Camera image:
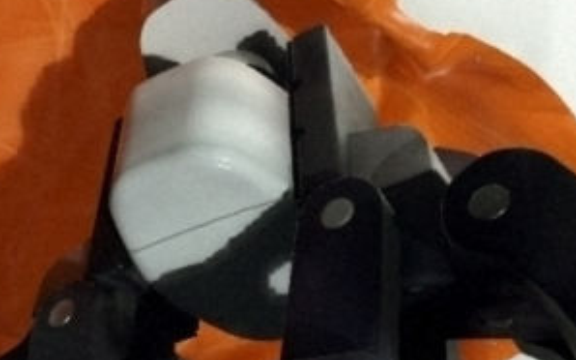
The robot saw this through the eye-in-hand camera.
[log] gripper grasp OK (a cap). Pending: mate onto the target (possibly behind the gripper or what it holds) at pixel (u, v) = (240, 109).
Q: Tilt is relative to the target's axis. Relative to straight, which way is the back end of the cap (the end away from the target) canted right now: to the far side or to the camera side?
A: Far side
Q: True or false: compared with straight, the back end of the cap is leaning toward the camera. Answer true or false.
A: false
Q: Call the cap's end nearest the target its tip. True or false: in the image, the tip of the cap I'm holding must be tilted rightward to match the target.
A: False
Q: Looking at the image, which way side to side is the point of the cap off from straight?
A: Right
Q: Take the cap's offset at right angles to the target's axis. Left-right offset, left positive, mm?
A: 3 mm
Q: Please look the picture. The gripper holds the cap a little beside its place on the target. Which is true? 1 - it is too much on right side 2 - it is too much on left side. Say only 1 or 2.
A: 2
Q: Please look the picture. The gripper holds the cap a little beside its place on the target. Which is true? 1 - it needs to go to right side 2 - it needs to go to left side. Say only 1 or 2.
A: 1
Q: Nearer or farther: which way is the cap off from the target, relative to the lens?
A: Farther
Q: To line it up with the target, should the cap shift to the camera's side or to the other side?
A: the camera's side
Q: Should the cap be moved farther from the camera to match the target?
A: No
